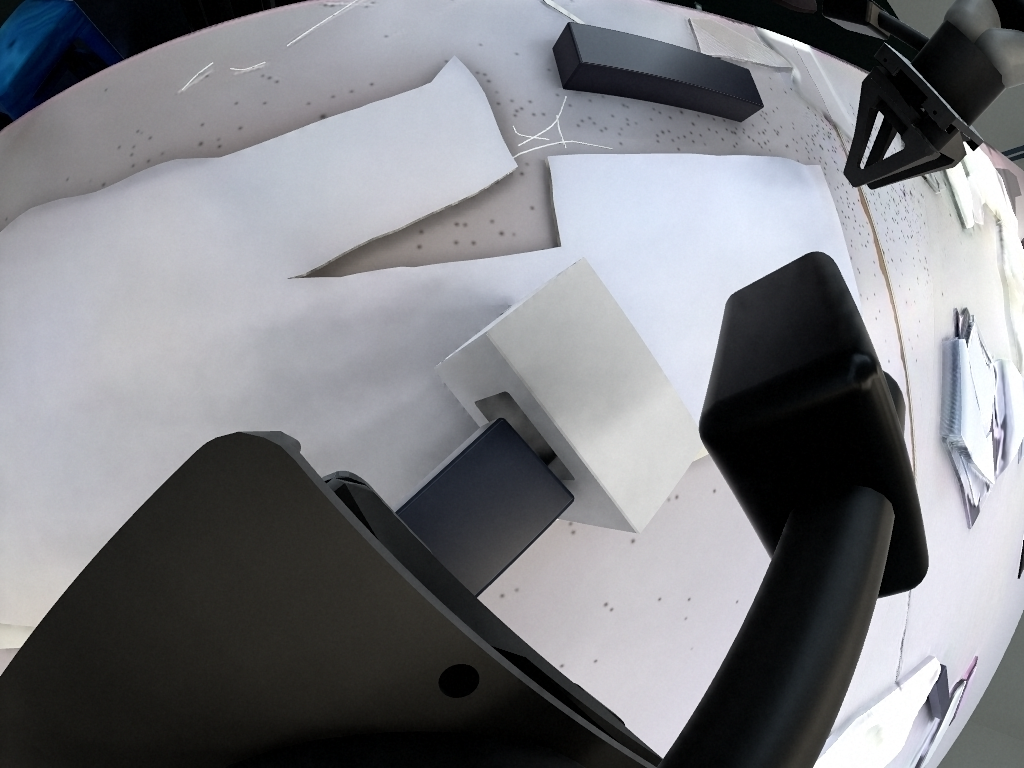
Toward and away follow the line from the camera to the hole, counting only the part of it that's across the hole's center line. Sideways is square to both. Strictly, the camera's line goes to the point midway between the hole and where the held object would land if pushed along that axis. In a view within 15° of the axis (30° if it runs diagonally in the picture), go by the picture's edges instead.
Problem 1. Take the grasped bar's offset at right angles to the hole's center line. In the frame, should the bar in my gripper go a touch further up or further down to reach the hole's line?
up

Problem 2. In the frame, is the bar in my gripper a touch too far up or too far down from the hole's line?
down

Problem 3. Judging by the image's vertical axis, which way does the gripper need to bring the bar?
Up

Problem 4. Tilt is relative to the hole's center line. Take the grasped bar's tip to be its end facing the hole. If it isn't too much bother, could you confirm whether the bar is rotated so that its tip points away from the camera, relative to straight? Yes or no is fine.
No

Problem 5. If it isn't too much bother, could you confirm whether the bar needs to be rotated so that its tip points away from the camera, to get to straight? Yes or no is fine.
Yes
